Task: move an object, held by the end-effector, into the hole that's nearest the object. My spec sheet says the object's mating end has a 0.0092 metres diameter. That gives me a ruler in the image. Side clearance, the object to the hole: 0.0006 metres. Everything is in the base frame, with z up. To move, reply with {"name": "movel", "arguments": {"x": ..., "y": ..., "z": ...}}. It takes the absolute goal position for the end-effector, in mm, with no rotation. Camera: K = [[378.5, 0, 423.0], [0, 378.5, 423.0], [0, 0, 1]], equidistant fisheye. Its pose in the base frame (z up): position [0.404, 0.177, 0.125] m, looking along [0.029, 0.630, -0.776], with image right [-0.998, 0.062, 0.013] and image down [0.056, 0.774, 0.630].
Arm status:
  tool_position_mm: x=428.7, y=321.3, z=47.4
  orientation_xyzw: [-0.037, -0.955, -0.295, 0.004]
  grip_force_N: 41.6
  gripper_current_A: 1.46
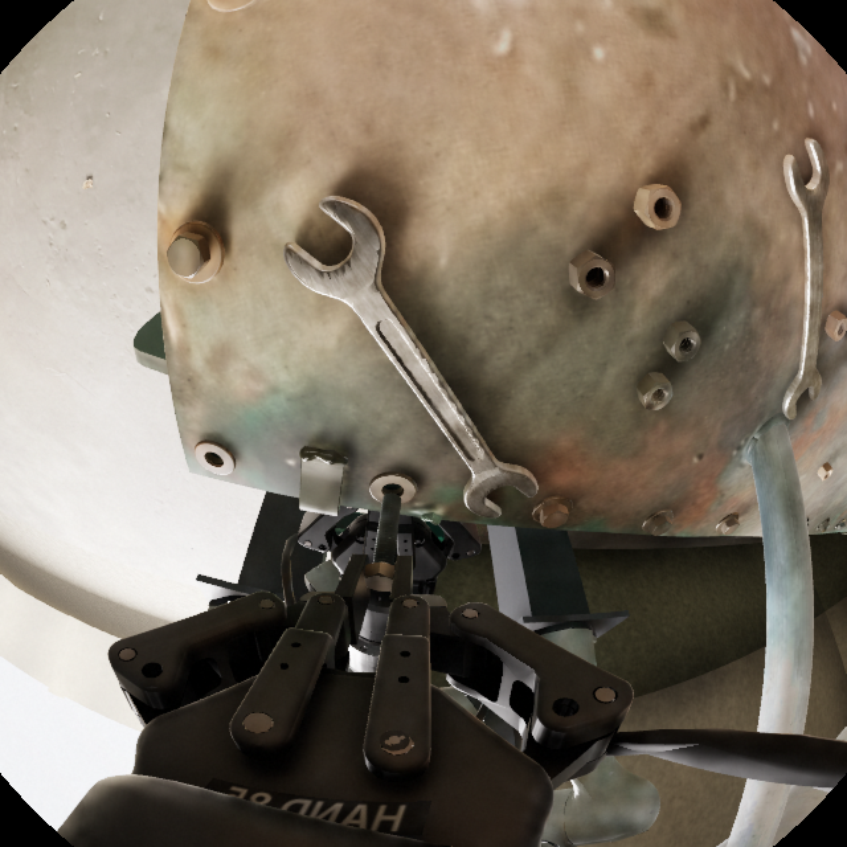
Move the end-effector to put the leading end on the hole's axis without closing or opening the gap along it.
{"name": "movel", "arguments": {"x": 428.8, "y": 322.8, "z": 47.4}}
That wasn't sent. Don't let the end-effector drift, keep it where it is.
{"name": "movel", "arguments": {"x": 428.7, "y": 321.3, "z": 47.4}}
